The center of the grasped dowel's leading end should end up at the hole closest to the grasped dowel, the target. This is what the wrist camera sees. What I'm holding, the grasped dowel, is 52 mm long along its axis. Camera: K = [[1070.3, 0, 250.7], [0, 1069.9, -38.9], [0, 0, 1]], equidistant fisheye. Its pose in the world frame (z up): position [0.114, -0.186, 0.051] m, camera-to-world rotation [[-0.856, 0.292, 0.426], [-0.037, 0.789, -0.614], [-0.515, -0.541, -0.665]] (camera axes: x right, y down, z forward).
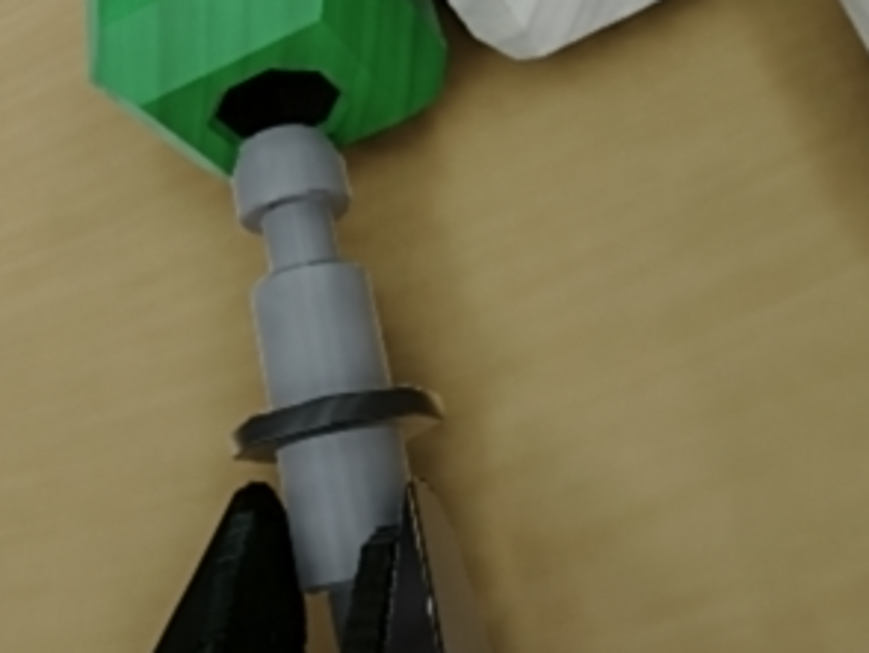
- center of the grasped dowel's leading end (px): (282, 142)
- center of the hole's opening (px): (278, 110)
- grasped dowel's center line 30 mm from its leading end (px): (345, 475)
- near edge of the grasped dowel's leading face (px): (278, 121)
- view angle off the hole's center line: 56 degrees
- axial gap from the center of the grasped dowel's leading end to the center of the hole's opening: 3.4 mm
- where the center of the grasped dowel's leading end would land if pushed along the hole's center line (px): (276, 111)
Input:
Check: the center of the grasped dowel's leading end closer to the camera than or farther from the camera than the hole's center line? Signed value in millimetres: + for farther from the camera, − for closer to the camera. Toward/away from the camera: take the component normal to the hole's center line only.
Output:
0.2
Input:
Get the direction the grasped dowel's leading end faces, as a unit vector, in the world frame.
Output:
[0.14, -0.98, 0.14]
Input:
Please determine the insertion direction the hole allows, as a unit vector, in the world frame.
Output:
[0.19, -0.98, 0.03]
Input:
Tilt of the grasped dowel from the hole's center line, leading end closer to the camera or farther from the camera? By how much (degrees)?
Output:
closer, 7 degrees
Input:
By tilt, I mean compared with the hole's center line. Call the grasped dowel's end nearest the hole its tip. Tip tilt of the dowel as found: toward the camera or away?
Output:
As found, the tip is tilted 7° toward the camera.
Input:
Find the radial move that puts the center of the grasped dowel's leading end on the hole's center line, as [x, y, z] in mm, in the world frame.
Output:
[-0.2, 0.0, 0.1]
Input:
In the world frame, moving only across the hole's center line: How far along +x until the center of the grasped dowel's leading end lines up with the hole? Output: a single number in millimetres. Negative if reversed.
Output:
-0.2
